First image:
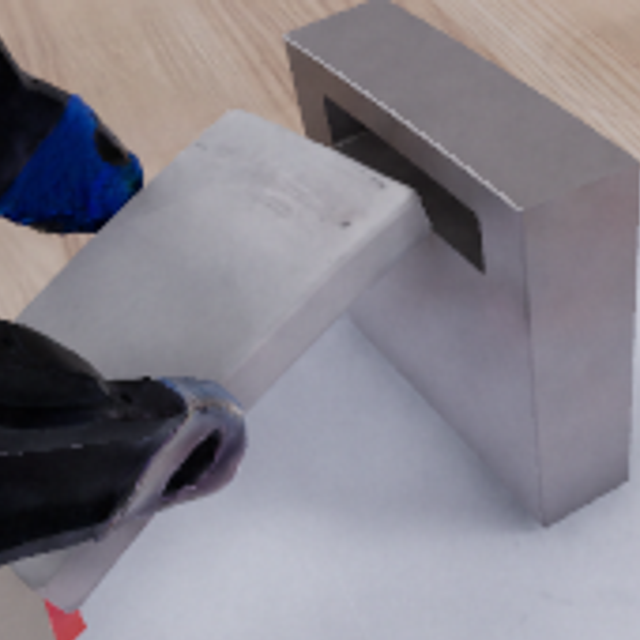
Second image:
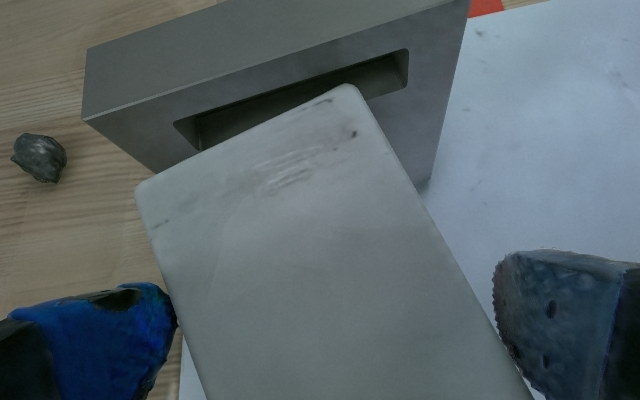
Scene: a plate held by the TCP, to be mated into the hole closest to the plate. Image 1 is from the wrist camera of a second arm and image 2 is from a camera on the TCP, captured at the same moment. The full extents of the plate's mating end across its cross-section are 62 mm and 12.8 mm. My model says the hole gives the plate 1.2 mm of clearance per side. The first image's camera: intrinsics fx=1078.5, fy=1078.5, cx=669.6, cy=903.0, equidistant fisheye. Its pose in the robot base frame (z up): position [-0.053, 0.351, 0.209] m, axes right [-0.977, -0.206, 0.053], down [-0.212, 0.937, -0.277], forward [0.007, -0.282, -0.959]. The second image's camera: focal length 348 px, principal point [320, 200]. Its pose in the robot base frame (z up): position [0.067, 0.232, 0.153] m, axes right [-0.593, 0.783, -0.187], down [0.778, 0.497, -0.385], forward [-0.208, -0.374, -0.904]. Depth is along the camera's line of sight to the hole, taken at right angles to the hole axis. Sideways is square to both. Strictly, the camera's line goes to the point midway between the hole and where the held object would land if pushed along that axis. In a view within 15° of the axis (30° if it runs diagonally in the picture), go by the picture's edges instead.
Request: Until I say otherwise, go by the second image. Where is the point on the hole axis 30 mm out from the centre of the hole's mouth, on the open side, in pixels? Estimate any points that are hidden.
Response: [317, 200]
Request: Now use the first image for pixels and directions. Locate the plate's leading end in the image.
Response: [331, 159]
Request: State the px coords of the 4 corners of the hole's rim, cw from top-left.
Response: [321, 92], [479, 216], [485, 277], [332, 146]
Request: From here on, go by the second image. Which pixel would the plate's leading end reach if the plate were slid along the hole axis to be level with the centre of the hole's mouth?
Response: [243, 115]
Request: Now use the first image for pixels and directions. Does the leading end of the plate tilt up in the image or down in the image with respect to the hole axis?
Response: Up
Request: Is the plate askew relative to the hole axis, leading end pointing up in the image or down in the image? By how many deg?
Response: 17 deg up
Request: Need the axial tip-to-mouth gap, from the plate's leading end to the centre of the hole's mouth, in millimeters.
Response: 8
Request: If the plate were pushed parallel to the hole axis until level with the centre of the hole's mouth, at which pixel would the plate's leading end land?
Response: [364, 144]
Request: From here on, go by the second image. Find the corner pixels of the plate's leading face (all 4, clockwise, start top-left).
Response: [128, 182], [351, 75], [350, 100], [155, 194]
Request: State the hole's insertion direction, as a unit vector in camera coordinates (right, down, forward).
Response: [-0.22, -0.88, 0.42]
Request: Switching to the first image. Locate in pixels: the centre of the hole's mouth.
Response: [397, 176]
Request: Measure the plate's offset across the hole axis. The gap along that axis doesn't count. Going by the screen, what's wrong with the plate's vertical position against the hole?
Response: It's high
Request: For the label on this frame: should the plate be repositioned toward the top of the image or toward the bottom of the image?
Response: Bottom
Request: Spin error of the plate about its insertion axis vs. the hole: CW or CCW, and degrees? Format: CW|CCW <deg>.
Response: CW 3
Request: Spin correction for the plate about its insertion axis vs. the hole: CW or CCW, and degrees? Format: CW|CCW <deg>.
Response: CCW 3
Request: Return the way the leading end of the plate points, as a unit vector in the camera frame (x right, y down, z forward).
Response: [0.64, -0.76, 0.03]
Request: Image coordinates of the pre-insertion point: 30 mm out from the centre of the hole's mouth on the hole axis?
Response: [264, 240]
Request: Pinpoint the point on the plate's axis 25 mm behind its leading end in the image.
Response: [242, 239]
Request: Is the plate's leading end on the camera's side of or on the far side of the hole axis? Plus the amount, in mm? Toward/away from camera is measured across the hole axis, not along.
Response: 10 mm to the far side
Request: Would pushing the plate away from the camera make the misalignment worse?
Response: Yes
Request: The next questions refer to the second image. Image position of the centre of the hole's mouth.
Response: [293, 104]
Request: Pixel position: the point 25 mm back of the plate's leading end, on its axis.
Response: [286, 222]
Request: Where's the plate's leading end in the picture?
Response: [247, 138]
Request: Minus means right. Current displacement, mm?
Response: 14 mm
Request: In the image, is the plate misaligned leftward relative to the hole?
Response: Yes
